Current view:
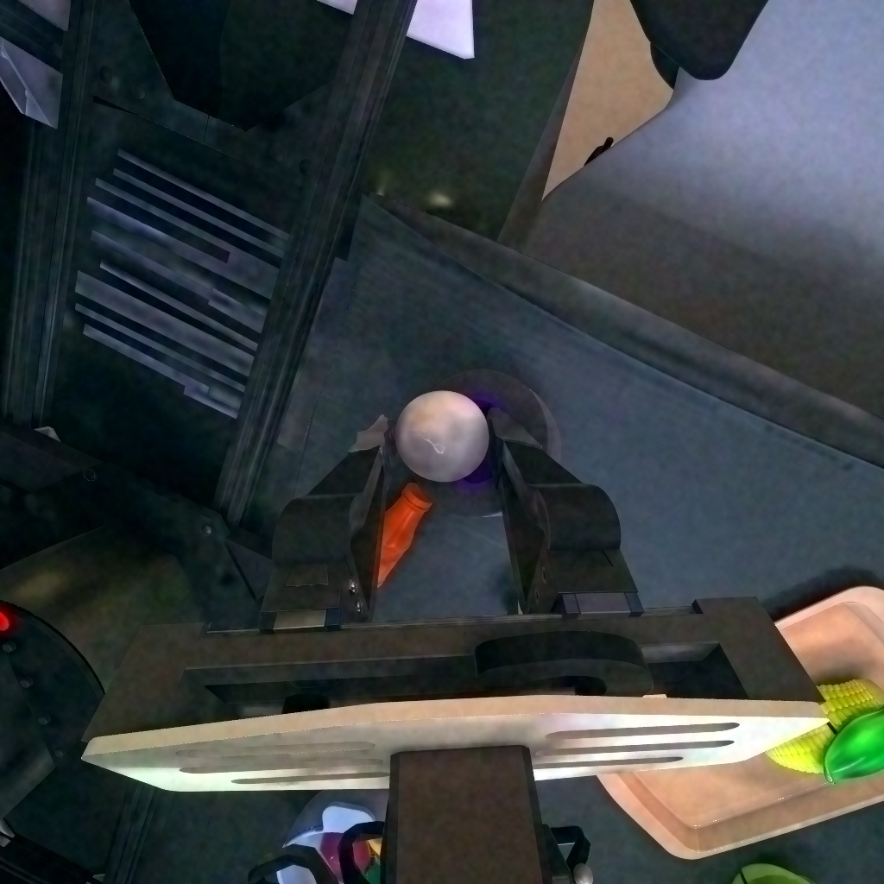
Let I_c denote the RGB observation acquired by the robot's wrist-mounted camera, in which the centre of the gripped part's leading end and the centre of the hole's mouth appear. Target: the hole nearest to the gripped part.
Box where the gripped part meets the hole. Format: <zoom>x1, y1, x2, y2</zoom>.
<zoom>360, 360, 570, 570</zoom>
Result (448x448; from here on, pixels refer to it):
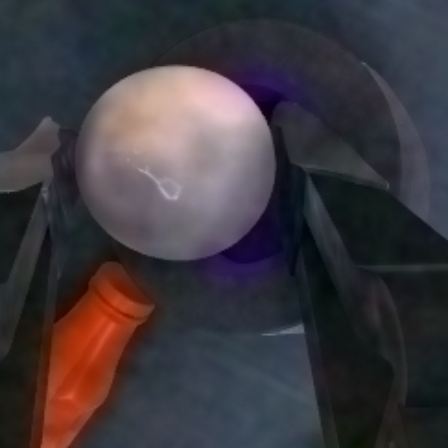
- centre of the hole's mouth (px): [237, 172]
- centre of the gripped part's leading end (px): [182, 163]
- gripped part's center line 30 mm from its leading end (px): [129, 150]
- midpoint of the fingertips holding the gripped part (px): [171, 128]
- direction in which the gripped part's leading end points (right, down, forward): [0.31, 0.06, 0.95]
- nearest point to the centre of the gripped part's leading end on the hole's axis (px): [203, 159]
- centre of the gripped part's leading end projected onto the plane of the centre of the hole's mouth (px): [218, 176]
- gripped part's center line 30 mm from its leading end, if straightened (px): [107, 136]

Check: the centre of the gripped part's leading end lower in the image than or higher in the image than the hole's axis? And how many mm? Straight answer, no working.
lower, 2.2 mm

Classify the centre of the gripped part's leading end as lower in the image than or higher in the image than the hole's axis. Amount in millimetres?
lower, 2.2 mm

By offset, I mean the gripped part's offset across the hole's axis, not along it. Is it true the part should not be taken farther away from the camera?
Yes

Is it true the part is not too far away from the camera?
No

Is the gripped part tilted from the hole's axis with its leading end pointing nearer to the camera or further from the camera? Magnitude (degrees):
further, 9 degrees
